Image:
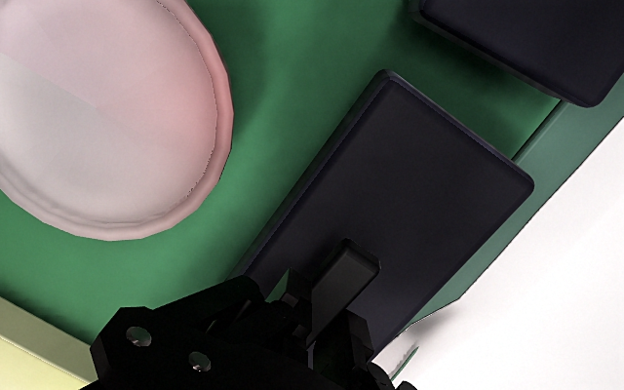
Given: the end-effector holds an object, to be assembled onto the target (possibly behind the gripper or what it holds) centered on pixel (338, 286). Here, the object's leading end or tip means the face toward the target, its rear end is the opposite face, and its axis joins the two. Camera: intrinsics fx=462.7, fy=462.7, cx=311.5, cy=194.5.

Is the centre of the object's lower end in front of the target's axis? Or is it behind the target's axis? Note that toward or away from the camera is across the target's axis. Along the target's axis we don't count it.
in front

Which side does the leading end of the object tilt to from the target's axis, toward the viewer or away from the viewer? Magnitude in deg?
toward, 3°

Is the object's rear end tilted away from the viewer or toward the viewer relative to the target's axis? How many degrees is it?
away, 3°
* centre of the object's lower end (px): (313, 302)
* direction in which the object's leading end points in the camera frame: [0.08, -0.40, 0.91]
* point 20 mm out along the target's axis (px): (337, 320)
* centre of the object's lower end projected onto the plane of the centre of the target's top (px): (316, 274)
